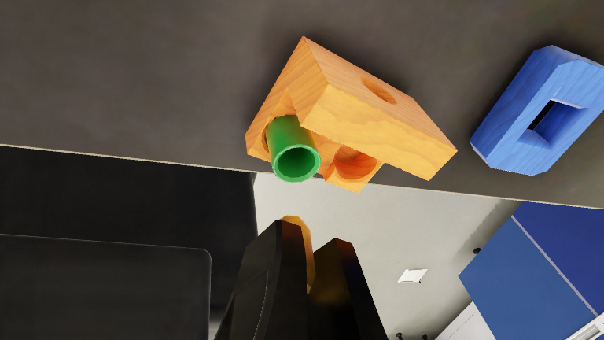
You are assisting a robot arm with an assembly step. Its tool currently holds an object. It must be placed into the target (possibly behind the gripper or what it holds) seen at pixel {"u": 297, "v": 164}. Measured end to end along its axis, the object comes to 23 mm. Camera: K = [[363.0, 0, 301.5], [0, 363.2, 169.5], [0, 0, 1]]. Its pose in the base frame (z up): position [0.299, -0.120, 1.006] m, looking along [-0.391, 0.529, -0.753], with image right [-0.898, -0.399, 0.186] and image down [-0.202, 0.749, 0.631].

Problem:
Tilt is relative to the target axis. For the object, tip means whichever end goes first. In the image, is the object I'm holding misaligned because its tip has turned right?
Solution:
Yes
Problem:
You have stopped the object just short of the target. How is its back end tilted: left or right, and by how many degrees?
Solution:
Left, 6°
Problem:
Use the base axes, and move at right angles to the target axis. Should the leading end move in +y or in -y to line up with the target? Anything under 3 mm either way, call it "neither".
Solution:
-y
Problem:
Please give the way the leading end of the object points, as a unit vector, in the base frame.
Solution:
[-0.08, -0.07, -0.99]
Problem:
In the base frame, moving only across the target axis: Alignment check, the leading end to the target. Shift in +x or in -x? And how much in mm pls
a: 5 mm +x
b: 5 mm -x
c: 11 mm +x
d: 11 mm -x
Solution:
b
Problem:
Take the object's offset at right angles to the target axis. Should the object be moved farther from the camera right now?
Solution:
No
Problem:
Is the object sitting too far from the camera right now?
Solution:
Yes
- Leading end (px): [289, 223]
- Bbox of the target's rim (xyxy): [276, 147, 317, 180]
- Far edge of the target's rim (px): [300, 180]
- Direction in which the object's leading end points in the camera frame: [-0.09, -0.66, 0.74]
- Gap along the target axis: 25 mm
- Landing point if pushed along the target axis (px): [278, 172]
